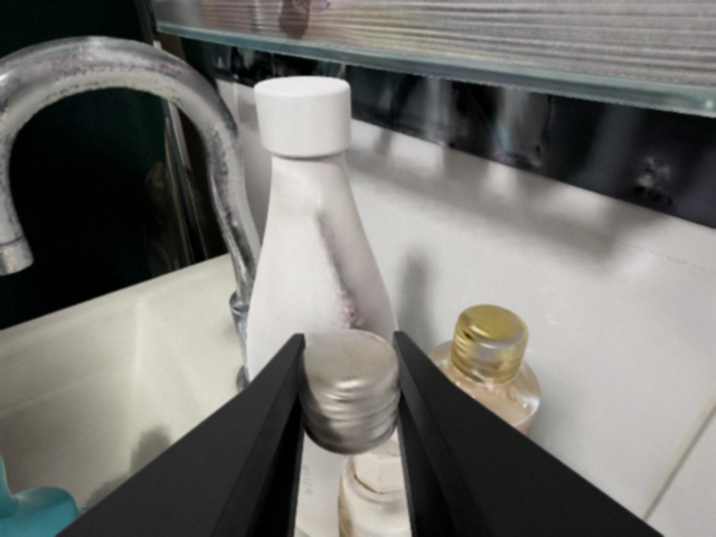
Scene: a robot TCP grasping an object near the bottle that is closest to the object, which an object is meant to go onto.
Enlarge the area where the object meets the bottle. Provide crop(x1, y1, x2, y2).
crop(230, 317, 450, 537)
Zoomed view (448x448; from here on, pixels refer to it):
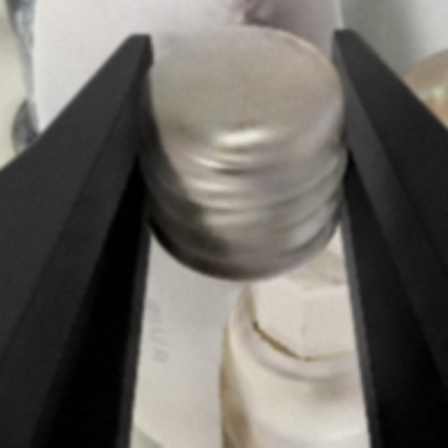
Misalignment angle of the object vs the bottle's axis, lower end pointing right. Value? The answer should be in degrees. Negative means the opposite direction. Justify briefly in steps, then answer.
Lower end at (243, 193)
10 mm back along its center line: (243, 140)
If it were straight, that would be at (242, 142)
The difference has a component of 1.7 px right
At about 7.97 px/mm, that's 1.7 / 7.97 = 0.2 mm
Its tail end leans asin(0.2 / 10) = 1° that way, so its lower end points left
Answer: -1
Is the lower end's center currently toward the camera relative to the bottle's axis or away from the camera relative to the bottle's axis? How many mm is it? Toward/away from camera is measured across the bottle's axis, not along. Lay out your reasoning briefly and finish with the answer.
Lower end at (243, 193), bottle at (316, 236)
Gap along the axis ≈ 18.7 mm
Pushed straight on, it lands at (245, 277)
Its miss has a component of 42.6 px toward the camera
Scale that way ≈ 6.09 px/mm
Offset = 42.6 / 6.09 = 7.0 mm
Answer: toward, 7.0 mm
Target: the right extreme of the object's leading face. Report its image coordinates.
(342, 197)
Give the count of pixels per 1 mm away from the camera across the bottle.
5.8
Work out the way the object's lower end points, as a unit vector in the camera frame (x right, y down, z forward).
[-0.02, 0.85, 0.53]
